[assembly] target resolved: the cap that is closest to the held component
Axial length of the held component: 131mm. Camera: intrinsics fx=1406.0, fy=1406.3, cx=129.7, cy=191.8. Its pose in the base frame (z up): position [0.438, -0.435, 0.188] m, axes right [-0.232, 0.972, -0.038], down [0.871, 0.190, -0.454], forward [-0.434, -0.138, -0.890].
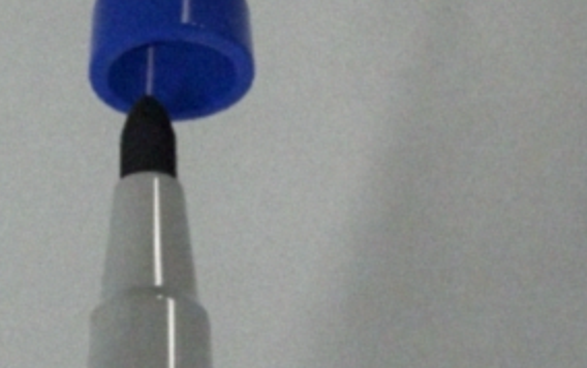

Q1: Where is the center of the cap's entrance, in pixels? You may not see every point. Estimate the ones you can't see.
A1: (171, 79)
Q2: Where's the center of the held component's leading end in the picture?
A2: (147, 97)
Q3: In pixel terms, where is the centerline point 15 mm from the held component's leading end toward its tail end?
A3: (149, 261)
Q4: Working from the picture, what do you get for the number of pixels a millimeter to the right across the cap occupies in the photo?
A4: 12.0
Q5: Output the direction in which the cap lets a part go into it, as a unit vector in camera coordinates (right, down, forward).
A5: [-0.01, -0.87, 0.49]
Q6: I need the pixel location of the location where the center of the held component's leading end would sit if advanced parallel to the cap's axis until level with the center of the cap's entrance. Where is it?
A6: (147, 77)
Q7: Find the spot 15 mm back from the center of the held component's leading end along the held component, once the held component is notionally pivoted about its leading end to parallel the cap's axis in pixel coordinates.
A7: (150, 260)
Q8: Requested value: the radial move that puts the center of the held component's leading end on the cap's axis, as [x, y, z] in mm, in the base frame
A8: [-0.5, 2.0, -0.3]
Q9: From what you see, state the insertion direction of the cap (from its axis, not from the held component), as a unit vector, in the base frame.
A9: [-0.97, -0.24, -0.04]
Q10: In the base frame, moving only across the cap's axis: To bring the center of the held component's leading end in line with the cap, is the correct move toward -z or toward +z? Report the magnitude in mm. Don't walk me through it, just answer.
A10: -z, 0.3 mm
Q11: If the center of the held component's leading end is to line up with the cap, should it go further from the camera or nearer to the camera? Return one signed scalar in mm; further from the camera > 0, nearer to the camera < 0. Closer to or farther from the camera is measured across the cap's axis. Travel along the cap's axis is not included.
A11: 0.3
